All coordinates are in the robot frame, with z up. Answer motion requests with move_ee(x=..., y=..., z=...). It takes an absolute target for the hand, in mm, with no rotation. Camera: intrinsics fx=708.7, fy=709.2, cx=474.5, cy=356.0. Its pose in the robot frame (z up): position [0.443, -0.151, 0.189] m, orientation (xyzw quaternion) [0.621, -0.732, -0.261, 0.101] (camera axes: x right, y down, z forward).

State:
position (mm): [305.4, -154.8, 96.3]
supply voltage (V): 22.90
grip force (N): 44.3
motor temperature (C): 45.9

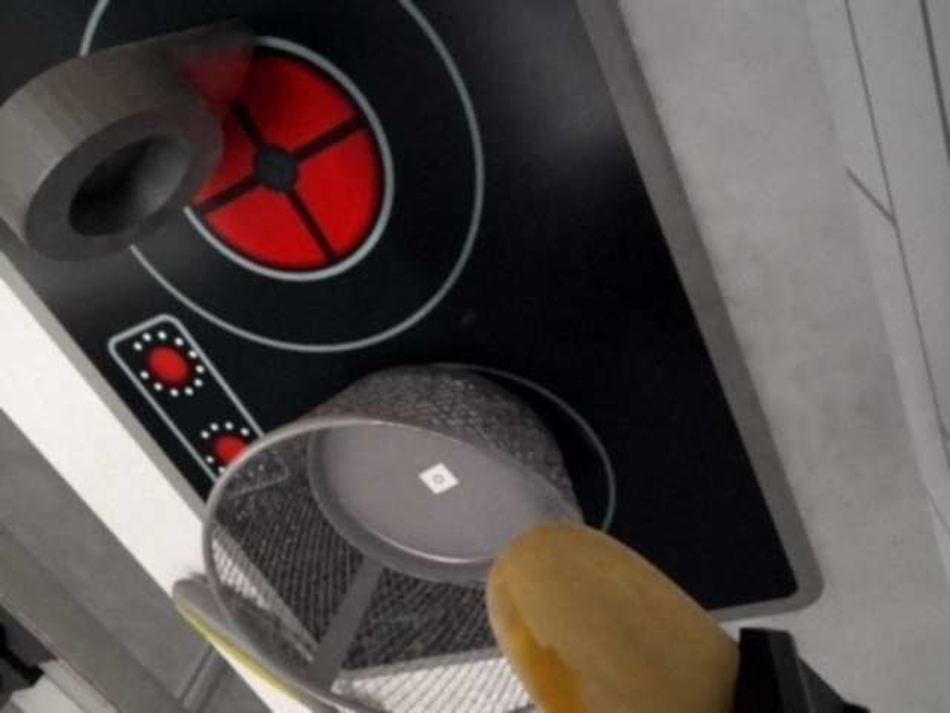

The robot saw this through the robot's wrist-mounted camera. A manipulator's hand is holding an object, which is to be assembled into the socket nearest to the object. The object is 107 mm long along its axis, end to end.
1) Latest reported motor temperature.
45.9 C

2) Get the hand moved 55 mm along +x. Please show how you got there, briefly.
Now at [305.4, -154.8, 96.3]
Move by [55.0, 0.0, 0.0]
x: 305.4 + 55.0 = 360.4
y: -154.8 + 0.0 = -154.8
z: 96.3 + 0.0 = 96.3
Answer: move_ee(x=360.4, y=-154.8, z=96.3)

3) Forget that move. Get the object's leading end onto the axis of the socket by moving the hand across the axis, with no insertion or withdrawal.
move_ee(x=296.0, y=-144.2, z=93.0)
